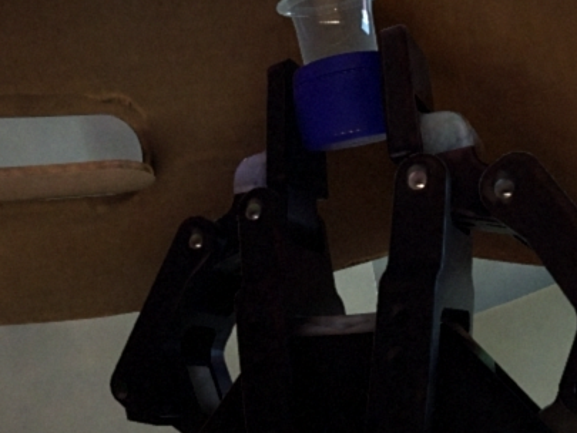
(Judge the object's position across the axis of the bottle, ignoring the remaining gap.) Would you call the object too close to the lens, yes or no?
Yes
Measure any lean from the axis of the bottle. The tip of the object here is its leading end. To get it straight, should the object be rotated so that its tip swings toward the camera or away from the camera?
Toward the camera
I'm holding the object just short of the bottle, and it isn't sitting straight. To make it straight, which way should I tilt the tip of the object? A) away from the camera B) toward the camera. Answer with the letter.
B
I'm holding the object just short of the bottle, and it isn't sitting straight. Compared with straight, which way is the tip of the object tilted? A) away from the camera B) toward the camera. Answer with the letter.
A
